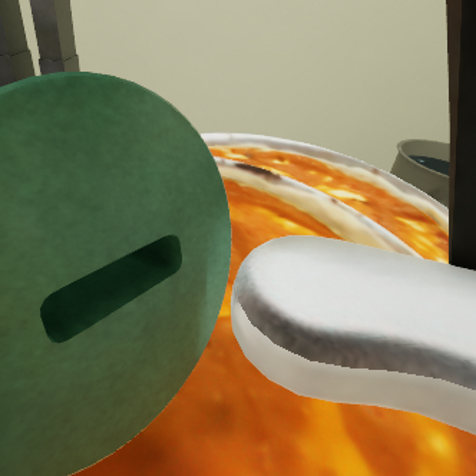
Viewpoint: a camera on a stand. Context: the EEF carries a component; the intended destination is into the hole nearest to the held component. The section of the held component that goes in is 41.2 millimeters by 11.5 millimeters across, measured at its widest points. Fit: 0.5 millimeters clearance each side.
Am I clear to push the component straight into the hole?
No. Tilt the component's tail end 2 degrees up in the image and 16 degrees closer to the camera, pivoting on its leading end. Move the component 10 mm down in the image and 9 mm closer to the camera. Then guide it straight in.
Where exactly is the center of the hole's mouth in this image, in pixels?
(124, 280)
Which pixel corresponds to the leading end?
(240, 272)
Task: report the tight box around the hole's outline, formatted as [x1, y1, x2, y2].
[40, 234, 182, 343]
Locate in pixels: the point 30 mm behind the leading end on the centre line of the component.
(398, 325)
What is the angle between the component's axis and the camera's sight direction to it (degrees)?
75 degrees
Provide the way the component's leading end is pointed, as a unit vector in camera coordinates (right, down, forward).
[-0.86, -0.25, 0.45]
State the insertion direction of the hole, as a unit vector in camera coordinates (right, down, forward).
[-0.73, -0.13, 0.67]
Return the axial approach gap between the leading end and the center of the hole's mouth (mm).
26 mm
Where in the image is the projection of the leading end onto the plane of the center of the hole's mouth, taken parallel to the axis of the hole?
(161, 251)
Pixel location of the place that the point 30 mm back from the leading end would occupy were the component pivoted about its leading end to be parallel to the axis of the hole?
(402, 314)
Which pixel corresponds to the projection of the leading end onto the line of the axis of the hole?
(204, 312)
